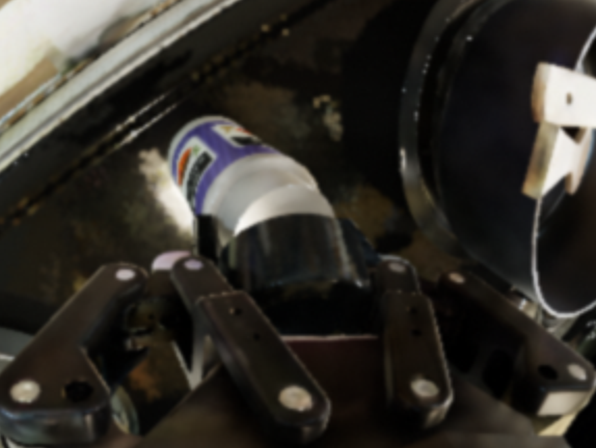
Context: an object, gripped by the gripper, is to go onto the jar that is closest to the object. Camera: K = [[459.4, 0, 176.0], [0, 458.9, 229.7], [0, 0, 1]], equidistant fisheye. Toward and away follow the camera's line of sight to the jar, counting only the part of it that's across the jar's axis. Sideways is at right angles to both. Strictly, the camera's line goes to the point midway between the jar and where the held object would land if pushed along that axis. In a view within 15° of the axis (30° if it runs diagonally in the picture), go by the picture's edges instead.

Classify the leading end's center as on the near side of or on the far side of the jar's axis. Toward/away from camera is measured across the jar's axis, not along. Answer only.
Near side

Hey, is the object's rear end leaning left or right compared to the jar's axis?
Left

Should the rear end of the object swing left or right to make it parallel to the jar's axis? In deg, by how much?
25° right

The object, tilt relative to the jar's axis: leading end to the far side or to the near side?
Near side

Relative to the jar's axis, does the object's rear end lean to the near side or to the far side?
Far side

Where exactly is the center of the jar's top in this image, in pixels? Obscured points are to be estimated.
(286, 239)

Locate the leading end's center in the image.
(290, 261)

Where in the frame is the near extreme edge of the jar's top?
(252, 201)

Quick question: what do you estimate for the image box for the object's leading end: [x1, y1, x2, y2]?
[217, 212, 360, 300]

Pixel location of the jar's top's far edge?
(314, 273)

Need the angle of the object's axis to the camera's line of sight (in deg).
55

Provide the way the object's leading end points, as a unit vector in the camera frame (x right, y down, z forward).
[0.01, -0.76, 0.65]

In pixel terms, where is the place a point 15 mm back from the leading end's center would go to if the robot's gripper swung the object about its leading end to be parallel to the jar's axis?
(310, 286)

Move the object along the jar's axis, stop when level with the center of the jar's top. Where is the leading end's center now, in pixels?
(272, 240)

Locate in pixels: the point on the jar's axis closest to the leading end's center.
(304, 260)
